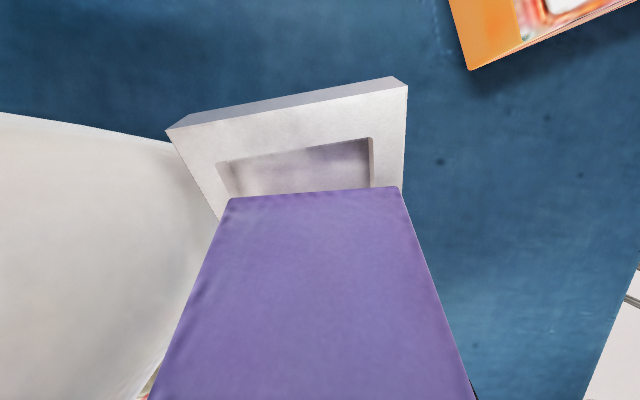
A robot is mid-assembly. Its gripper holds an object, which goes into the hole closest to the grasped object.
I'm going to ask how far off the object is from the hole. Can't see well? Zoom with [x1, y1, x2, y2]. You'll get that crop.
[150, 40, 510, 400]
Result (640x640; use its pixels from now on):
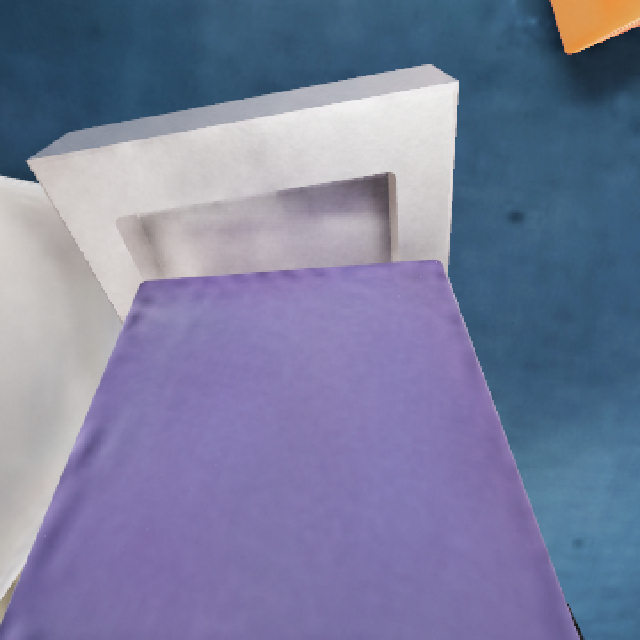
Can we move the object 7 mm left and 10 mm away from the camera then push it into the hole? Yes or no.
No. That move goes the wrong way. Swing the object's back end 7° towards the camera, pivoting on its leading end. Roll it 5° counterclockwise, as seen from its back end. Move the object 7 mm left and 10 mm towards the camera. Then guide it straight in.
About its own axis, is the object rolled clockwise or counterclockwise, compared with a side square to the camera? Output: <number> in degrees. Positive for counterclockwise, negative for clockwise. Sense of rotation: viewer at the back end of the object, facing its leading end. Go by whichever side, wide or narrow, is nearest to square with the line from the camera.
+5
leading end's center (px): [302, 358]
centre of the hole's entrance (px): [279, 308]
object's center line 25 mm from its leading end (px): [302, 441]
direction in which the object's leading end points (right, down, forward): [0.00, -0.69, 0.72]
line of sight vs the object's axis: 54°
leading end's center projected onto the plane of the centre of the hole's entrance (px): [302, 333]
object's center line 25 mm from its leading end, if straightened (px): [303, 435]
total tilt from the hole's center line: 7°
